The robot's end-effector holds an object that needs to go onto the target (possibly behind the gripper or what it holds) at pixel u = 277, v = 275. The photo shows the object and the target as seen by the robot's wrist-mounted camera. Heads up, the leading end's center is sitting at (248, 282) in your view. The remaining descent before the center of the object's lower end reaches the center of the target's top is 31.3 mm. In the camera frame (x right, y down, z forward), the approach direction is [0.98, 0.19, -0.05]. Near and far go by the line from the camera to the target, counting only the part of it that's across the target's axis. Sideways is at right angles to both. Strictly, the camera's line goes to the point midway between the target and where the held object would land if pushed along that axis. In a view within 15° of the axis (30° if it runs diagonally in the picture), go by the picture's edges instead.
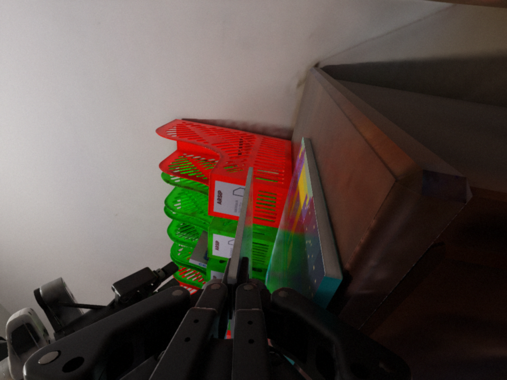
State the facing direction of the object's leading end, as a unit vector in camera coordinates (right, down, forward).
[1.00, 0.03, -0.04]

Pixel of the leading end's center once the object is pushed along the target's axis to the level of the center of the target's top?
(275, 288)

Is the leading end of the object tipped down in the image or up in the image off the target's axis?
up

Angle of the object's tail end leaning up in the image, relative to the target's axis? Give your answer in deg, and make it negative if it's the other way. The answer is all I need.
-8

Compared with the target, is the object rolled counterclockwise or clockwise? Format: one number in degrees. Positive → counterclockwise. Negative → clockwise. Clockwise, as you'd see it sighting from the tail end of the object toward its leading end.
5
